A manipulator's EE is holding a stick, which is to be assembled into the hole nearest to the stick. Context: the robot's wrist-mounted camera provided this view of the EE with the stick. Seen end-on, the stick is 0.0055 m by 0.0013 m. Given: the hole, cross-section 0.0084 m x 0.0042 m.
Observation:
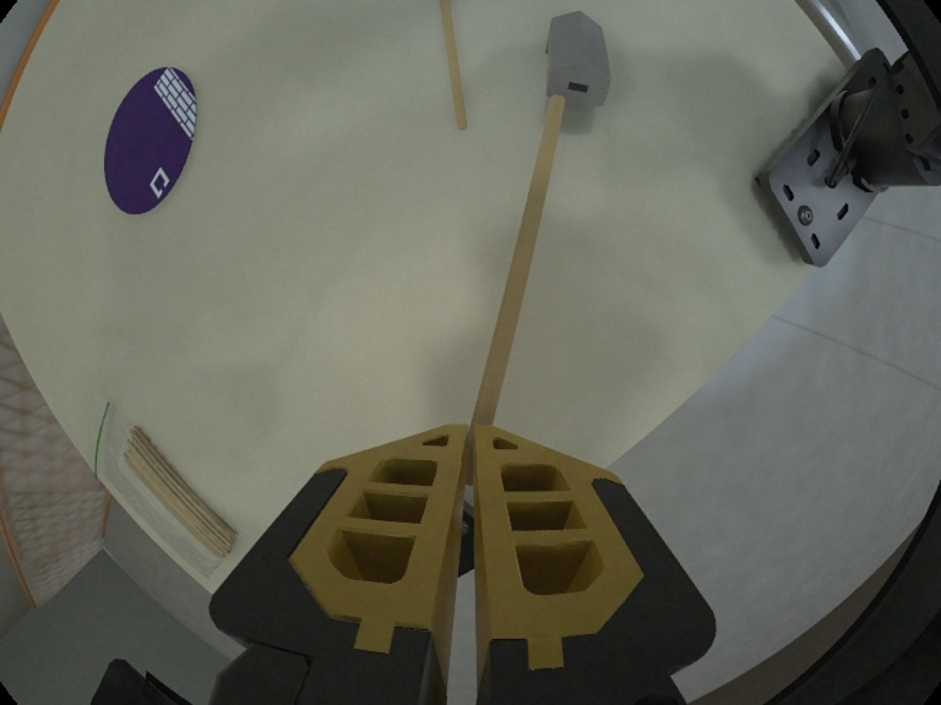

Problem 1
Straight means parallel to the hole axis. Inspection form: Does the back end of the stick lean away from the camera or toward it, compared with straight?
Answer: The back end leans 2° away from the camera.
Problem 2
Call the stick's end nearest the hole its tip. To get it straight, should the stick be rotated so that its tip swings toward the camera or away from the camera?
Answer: Away from the camera
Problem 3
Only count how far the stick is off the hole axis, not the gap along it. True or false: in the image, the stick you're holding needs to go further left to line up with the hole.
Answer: False
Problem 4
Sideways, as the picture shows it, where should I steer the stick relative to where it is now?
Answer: Further right
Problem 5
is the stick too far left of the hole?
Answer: yes
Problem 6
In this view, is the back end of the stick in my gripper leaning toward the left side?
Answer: Yes
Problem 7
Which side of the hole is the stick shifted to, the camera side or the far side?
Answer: The camera side, 6 mm.
